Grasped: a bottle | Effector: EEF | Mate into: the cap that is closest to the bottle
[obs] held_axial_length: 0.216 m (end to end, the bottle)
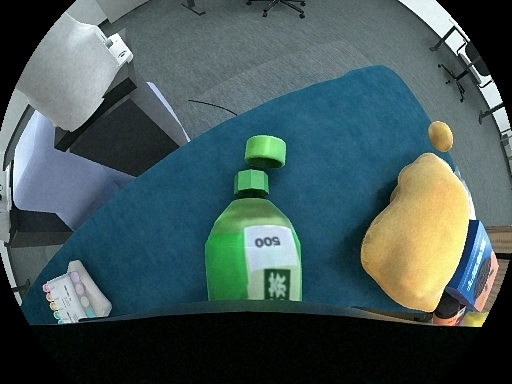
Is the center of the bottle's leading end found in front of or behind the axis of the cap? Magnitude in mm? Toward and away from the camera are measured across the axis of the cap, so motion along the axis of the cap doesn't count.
Hard to tell from this view: somewhere between 0 mm and 11 mm behind. A closer look or another angle would help.

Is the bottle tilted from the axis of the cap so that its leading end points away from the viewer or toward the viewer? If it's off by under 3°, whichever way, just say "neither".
Away

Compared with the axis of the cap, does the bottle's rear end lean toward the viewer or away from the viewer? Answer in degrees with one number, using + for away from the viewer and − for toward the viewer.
-10.1

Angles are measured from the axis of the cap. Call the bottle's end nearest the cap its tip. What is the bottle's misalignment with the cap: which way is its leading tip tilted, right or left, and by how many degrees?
Left, 7.4 degrees

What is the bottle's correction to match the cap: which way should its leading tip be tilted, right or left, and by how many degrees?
Right, 7.4 degrees
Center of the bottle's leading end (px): (251, 176)
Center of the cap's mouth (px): (264, 163)
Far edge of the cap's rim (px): (263, 167)
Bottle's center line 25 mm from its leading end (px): (251, 207)
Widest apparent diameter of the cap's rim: 36 px
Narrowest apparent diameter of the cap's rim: 10 px
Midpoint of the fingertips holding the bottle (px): (255, 319)
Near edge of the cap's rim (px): (265, 157)
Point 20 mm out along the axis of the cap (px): (261, 189)
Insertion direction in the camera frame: [0.11, -0.98, 0.13]
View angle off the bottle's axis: 67.4°
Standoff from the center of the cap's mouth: 10 mm
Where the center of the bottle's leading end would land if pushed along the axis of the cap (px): (252, 163)
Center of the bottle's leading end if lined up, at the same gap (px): (263, 175)
